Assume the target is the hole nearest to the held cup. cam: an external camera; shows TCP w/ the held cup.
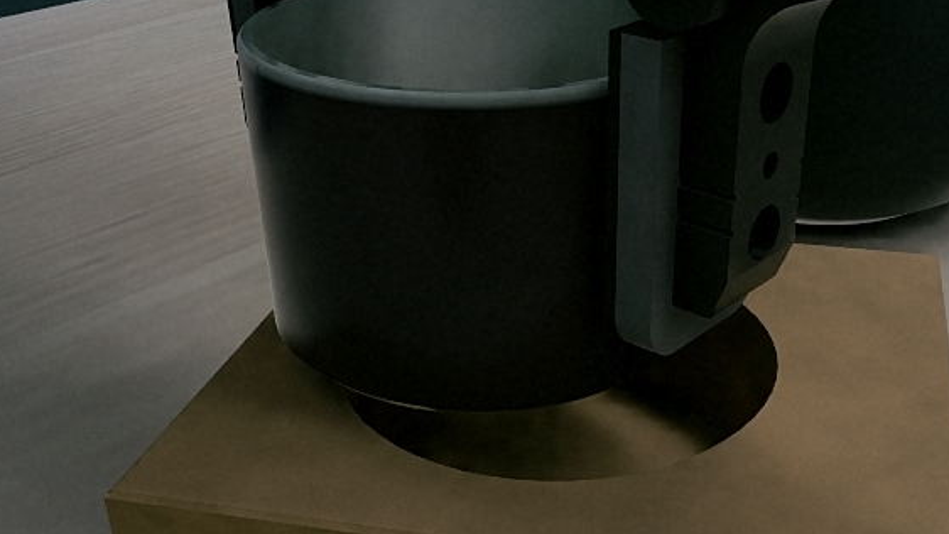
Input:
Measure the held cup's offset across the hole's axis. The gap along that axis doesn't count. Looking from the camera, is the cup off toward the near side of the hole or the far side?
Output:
Far side
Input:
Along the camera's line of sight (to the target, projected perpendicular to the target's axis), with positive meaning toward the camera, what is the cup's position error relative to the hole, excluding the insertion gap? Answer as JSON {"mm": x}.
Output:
{"mm": -6.0}
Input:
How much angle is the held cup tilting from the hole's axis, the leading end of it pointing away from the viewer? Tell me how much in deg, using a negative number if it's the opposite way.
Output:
-1
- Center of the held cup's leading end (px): [487, 311]
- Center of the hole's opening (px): [558, 349]
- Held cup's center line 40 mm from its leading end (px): [480, 25]
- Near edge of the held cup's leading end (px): [484, 420]
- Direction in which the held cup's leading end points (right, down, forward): [-0.01, 0.88, 0.47]
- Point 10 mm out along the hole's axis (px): [557, 284]
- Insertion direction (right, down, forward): [0.01, 0.87, 0.49]
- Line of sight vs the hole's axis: 59°
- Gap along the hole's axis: 2.9 mm
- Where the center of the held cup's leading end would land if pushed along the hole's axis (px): [487, 330]
